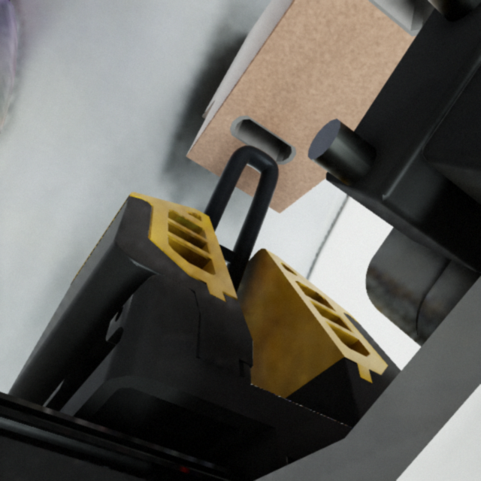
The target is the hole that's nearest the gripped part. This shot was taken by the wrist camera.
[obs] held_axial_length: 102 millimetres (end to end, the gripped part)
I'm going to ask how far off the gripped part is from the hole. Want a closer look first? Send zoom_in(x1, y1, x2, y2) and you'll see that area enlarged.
zoom_in(170, 90, 360, 280)
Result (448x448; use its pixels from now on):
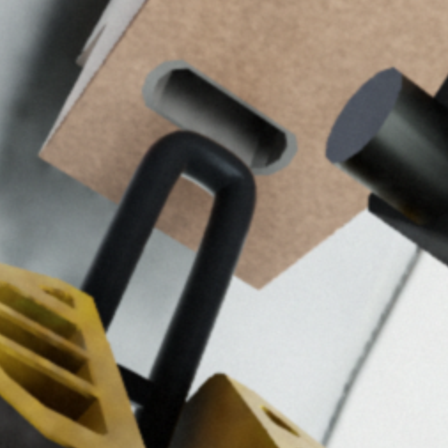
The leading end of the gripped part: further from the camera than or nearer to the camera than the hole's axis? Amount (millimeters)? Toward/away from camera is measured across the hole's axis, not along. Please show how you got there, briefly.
Leading end at (214, 146), hole at (219, 120)
Gap along the axis ≈ 3.8 mm
Pushed straight in, it lands at (221, 130)
Its miss has a component of 8.3 px further from the camera
Scale that way ≈ 4.62 px/mm
Offset = 8.3 / 4.62 = 1.8 mm
Final answer: 1.8 mm further
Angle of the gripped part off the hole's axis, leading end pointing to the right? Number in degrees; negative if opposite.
1
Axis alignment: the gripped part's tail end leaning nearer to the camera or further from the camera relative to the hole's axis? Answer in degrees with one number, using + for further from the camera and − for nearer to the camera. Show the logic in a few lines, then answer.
If it were straight, the gripped part would be seen about 47° from end-on
It's seen about 60° from end-on
Its tail end leans 60 - 47 = 13° further from the camera, so its leading end points nearer to the camera
Final answer: 13
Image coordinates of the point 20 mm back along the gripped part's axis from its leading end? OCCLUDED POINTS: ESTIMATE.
(168, 256)
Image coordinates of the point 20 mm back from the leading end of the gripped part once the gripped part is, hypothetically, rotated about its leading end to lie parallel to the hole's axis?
(177, 242)
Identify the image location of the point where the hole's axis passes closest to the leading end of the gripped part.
(213, 137)
